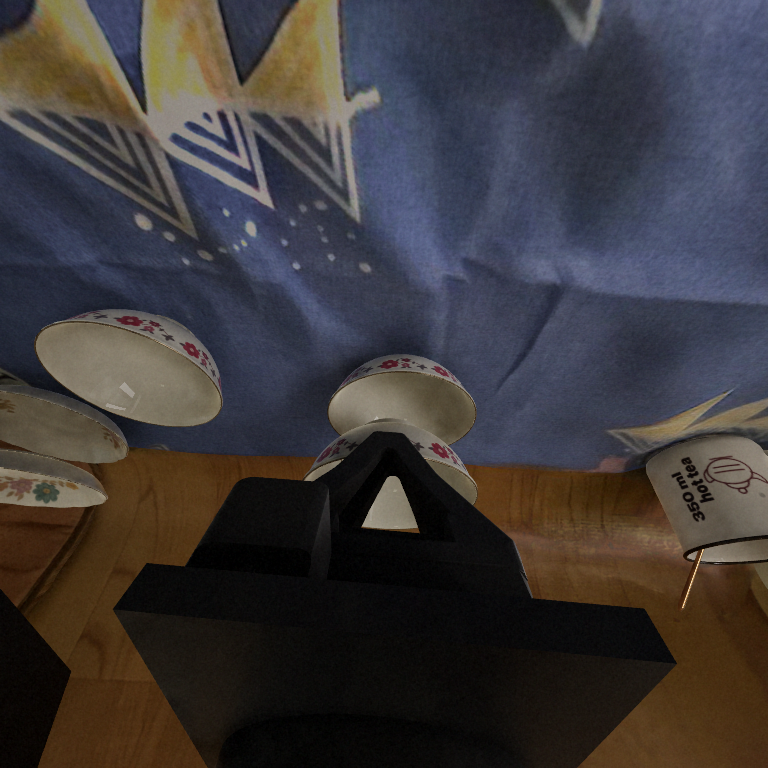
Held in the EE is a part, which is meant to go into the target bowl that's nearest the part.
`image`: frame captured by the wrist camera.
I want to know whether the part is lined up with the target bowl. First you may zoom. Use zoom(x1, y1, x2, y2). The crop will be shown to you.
zoom(250, 300, 570, 620)
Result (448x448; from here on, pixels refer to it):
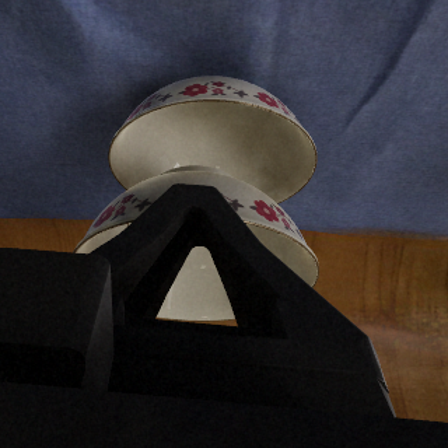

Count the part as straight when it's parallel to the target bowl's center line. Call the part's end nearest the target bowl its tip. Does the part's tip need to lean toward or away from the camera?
It needs to lean toward the camera.

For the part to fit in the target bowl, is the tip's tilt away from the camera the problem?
Yes

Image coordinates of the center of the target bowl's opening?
(211, 167)

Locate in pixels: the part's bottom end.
(196, 192)

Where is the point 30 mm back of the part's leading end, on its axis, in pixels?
(194, 258)

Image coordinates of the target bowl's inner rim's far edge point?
(209, 214)

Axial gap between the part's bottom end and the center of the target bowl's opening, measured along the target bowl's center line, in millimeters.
12.2 mm

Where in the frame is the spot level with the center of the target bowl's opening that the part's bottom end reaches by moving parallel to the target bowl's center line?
(196, 167)

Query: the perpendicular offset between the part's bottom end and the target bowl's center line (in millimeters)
6.5 mm
